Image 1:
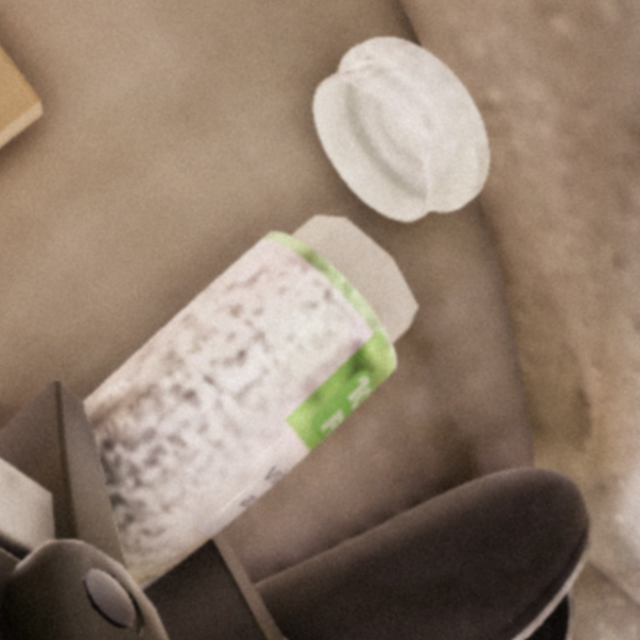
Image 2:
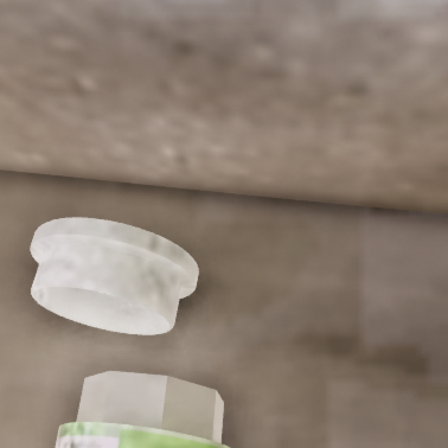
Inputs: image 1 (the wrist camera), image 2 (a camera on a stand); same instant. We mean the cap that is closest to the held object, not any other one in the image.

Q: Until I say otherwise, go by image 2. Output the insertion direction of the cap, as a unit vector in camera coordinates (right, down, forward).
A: [0.20, -0.87, 0.44]
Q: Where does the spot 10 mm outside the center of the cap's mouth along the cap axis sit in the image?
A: (89, 363)
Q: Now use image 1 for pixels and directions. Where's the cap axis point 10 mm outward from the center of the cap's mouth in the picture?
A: (323, 180)
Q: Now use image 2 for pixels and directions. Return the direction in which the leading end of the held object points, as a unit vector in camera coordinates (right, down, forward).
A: [0.14, -0.85, 0.50]
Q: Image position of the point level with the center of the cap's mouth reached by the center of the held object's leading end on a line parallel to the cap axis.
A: (169, 313)
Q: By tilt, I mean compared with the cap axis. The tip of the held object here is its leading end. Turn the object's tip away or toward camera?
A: toward
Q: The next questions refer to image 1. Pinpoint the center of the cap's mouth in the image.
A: (367, 152)
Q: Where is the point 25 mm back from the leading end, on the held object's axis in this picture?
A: (249, 375)
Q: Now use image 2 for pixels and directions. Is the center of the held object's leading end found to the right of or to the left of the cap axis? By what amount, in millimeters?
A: Right, 12.4 mm
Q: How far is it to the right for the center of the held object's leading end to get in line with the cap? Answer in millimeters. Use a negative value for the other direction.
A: -12.4
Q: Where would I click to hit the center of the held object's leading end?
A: (155, 390)
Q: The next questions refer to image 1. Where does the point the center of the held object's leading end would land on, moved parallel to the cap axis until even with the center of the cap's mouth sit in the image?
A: (420, 228)
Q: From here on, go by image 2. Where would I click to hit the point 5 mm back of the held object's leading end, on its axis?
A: (151, 421)
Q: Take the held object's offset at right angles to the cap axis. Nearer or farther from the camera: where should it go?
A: farther
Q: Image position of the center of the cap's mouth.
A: (102, 311)
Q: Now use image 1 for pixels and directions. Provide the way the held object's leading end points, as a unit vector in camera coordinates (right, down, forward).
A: [0.75, -0.66, 0.05]
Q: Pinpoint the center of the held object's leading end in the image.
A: (363, 271)
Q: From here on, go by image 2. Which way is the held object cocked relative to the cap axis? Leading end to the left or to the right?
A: Left
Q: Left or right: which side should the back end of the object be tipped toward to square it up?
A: Left
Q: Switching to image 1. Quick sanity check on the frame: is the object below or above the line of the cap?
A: Below
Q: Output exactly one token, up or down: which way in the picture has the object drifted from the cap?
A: down
